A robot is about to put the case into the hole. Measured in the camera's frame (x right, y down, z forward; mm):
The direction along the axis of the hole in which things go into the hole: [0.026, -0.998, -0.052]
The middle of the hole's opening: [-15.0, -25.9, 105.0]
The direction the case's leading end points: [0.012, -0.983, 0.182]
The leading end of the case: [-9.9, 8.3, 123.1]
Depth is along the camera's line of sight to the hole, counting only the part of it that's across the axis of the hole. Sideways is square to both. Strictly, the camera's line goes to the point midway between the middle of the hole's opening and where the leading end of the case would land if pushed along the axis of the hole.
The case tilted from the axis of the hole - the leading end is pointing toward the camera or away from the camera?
Away

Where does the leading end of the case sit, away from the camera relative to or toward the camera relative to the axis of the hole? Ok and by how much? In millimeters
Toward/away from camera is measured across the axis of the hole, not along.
Away, 15.6 mm

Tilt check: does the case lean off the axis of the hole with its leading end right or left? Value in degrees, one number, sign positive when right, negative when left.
+1

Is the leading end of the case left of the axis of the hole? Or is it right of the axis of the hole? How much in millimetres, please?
Right, 7.7 mm
